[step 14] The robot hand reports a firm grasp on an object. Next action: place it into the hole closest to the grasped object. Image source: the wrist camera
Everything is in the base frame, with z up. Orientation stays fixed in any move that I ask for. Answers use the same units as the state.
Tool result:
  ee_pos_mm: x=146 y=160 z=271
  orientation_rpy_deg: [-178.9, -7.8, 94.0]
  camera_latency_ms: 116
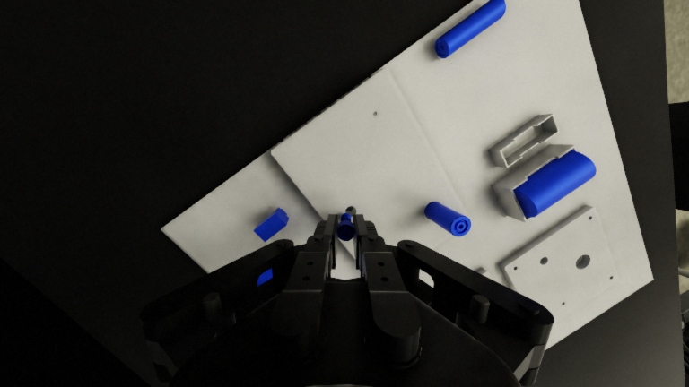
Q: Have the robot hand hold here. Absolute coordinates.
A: x=146 y=160 z=271
